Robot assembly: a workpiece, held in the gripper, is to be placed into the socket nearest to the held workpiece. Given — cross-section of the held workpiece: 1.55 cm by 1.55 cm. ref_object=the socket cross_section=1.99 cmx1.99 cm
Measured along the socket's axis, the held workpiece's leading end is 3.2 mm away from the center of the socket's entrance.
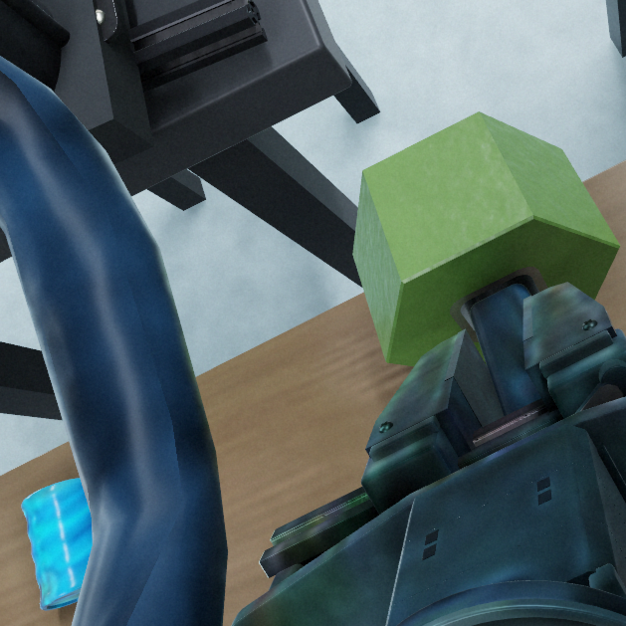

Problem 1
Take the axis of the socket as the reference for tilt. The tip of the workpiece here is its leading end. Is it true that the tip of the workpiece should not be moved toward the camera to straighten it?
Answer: No
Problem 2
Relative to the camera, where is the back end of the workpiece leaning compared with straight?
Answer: Toward the camera
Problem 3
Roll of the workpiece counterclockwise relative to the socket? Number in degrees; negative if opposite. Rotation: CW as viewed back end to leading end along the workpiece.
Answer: 3
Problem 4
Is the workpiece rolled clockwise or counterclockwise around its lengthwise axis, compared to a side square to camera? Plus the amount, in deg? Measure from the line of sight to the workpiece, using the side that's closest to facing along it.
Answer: counterclockwise, 10 degrees
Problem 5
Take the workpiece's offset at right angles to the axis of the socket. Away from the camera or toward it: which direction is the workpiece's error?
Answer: Toward the camera.
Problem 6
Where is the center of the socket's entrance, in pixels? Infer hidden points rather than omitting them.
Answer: [503, 306]
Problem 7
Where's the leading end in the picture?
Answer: [503, 305]
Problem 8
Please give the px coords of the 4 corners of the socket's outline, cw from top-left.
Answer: [456, 306], [528, 270], [547, 305], [480, 339]
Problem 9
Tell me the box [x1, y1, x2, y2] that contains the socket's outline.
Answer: [456, 270, 547, 339]
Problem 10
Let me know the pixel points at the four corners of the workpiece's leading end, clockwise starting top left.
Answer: [465, 303], [519, 276], [539, 306], [488, 332]
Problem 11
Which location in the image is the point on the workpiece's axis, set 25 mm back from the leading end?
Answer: [535, 389]
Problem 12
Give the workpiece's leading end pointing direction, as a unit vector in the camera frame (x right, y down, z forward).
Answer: [-0.26, -0.65, 0.71]
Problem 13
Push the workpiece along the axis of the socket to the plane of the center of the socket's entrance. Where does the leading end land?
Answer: [498, 294]
